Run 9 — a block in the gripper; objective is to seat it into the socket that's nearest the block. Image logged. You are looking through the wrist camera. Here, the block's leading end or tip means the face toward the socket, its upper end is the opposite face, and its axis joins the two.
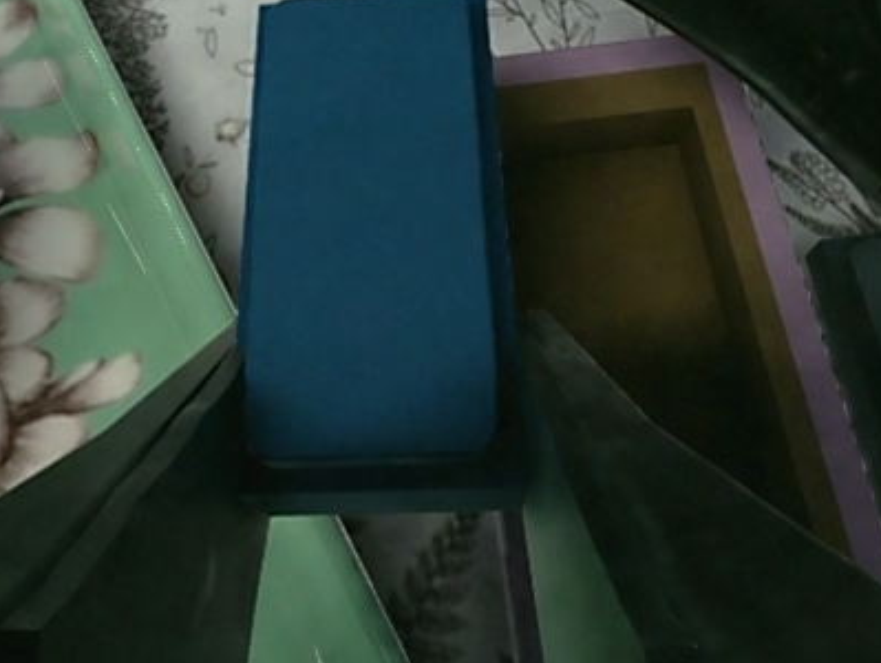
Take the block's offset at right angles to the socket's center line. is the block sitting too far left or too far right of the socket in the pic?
too far left

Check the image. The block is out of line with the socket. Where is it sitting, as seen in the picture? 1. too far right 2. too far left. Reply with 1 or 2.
2

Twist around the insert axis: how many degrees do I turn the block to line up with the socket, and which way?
4°, counterclockwise
